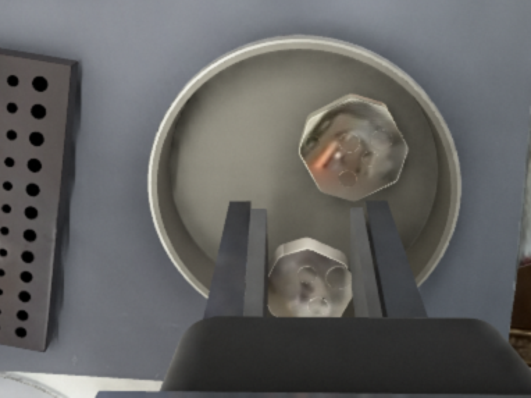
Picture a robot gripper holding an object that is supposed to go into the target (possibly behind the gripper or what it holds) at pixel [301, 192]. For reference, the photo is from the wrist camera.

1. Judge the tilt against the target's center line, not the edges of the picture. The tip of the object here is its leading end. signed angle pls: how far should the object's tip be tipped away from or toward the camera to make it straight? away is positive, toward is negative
+4°
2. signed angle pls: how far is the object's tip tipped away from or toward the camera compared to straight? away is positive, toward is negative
-4°
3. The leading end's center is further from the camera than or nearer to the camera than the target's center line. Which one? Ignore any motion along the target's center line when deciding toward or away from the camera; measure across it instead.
Further
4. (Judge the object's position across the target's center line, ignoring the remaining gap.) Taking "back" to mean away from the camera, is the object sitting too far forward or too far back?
too far back
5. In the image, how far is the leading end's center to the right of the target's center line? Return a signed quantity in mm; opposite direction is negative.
1
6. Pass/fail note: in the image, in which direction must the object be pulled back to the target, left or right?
Left
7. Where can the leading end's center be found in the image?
[307, 277]
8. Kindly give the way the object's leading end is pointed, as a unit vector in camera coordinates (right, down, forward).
[0.05, -0.28, 0.96]
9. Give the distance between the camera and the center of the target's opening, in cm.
15.5 cm
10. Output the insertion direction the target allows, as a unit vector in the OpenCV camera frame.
[0.07, -0.21, 0.98]
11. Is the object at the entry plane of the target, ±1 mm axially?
No
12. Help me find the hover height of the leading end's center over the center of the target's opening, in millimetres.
18 mm
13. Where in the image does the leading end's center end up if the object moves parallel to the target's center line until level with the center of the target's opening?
[306, 236]
